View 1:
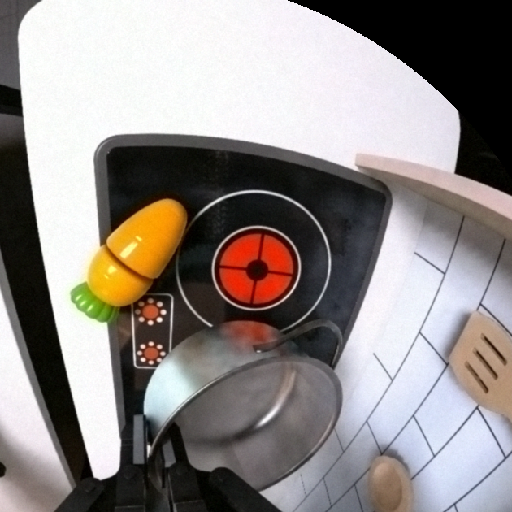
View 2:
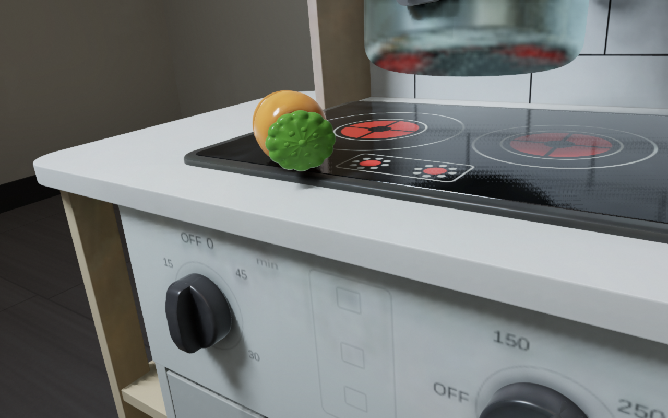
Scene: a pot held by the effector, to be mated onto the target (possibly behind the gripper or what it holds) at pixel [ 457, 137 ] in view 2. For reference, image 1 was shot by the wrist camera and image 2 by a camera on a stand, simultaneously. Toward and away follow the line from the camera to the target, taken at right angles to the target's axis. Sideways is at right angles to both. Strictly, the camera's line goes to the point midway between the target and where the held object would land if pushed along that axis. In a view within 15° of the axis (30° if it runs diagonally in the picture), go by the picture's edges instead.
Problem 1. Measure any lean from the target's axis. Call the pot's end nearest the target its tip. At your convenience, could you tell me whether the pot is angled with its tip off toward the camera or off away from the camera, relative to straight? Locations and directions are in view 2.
Toward

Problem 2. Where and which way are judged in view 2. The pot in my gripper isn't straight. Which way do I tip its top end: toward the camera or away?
Toward the camera.

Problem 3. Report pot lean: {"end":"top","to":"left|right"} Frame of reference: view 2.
{"end":"top","to":"right"}

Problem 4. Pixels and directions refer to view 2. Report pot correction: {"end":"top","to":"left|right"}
{"end":"top","to":"left"}

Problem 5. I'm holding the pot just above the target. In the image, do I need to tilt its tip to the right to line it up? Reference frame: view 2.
Yes

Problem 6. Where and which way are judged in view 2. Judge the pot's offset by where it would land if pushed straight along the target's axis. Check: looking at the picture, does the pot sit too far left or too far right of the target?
Too far right

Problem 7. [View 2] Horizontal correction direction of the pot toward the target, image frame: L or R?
L

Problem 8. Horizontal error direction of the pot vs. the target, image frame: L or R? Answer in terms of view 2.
R

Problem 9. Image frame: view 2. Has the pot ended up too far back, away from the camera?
No

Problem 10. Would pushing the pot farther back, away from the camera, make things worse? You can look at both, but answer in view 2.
No

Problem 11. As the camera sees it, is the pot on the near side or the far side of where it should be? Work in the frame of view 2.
the near side
